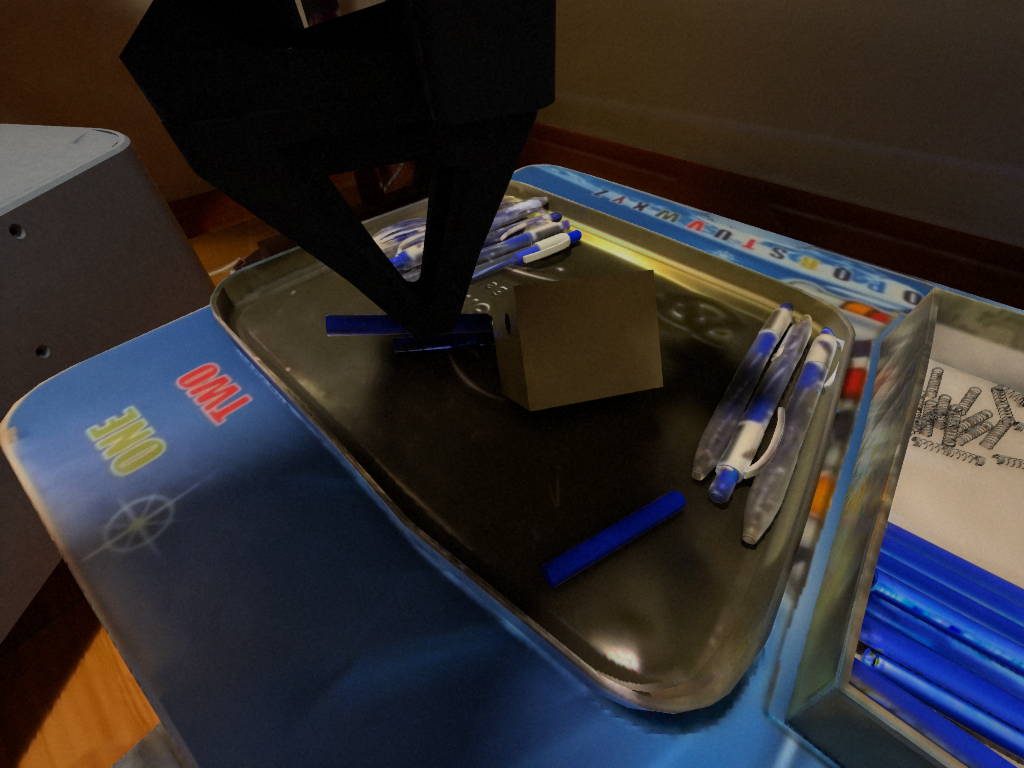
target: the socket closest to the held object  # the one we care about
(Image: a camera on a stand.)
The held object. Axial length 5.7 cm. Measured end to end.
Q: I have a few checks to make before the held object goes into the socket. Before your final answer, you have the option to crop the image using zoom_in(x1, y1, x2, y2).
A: zoom_in(420, 280, 520, 380)
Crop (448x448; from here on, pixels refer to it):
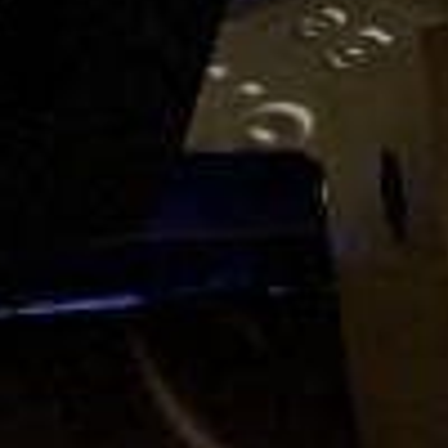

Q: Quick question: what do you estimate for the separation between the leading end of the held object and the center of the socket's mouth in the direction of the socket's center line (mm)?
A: 3.8 mm

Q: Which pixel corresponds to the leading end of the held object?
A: (321, 191)

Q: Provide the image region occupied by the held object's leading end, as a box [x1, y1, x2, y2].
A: [310, 152, 332, 229]

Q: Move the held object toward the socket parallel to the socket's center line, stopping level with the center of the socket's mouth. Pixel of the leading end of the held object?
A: (365, 185)

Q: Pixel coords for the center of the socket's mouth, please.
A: (393, 197)

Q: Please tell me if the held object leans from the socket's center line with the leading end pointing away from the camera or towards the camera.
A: Away

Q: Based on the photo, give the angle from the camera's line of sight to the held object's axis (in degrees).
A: 73 degrees

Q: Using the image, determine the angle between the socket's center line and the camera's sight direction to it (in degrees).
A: 77 degrees

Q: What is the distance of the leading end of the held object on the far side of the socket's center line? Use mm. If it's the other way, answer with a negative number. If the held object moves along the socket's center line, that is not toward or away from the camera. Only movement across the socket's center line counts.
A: +9.9

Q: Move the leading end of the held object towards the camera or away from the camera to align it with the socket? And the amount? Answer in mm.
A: Towards, 9.9 mm

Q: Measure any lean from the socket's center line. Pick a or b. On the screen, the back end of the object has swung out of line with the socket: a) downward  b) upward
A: b

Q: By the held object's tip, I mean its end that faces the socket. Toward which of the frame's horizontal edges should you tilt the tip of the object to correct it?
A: Toward the top edge
